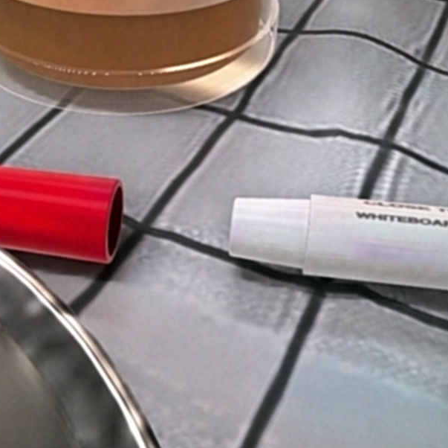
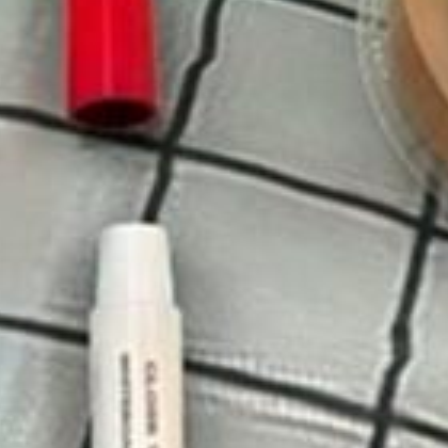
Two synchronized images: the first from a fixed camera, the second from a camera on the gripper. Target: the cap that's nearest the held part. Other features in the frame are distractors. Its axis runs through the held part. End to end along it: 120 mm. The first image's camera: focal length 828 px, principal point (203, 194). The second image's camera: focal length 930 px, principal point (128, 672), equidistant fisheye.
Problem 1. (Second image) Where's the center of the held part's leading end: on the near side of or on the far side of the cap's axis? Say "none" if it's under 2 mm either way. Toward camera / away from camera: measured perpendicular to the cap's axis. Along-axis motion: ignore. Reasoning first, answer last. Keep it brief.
The second image: leading end at (133, 231), cap at (113, 114)
The first image: leading end at (232, 226), cap at (115, 221)
Let g be the gap along the axis, d the offset away from the second image's camera, and s the offset to the right in the second image
s ≈ 2.7 mm
In the second image it looks 20.3 mm out along the axis: 0.93 g + 0.38 d = 20.3
In the first image it looks -1.8 mm across the axis (down is positive): 0.76 d - 0.65 s = -1.8
Solving: g = 21.9 mm, d = -0.1 mm
Answer: none
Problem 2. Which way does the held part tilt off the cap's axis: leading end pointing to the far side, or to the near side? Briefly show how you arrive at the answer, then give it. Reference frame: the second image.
If it were straight, the held part would be seen about 75° from end-on
It's seen about 73° from end-on
Its tail end leans 75 - 73 = 2° to the near side, so its leading end points to the far side
Answer: Far side
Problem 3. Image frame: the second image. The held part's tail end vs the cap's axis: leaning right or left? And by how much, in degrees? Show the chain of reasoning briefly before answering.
Leading end at (133, 231)
30 mm back along its center line: (137, 406)
If it were straight, that would be at (139, 406)
The difference has a component of 2.2 px left
At about 6.11 px/mm, that's 2.2 / 6.11 = 0.4 mm
Its tail end leans asin(0.4 / 30) = 1° that way, so its leading end points right
Answer: Left, 1°
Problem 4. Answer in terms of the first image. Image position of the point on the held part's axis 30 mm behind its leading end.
(393, 243)
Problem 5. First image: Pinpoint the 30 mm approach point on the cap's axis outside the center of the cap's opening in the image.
(274, 241)
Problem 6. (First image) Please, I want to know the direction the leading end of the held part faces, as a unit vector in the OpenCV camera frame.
[-0.99, -0.10, 0.11]
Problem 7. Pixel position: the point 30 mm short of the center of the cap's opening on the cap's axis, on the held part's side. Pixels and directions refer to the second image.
(118, 278)
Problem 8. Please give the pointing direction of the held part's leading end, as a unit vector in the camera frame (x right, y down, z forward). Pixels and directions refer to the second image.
[-0.02, -0.99, -0.17]
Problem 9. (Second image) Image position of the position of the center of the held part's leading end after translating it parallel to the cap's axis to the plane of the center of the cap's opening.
(129, 113)
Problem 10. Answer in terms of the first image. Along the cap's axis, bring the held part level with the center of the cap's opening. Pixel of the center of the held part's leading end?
(118, 212)
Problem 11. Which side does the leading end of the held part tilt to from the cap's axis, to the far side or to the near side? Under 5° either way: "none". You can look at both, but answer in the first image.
none
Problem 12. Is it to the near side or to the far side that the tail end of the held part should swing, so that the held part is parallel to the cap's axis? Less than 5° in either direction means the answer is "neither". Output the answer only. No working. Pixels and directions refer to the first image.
neither
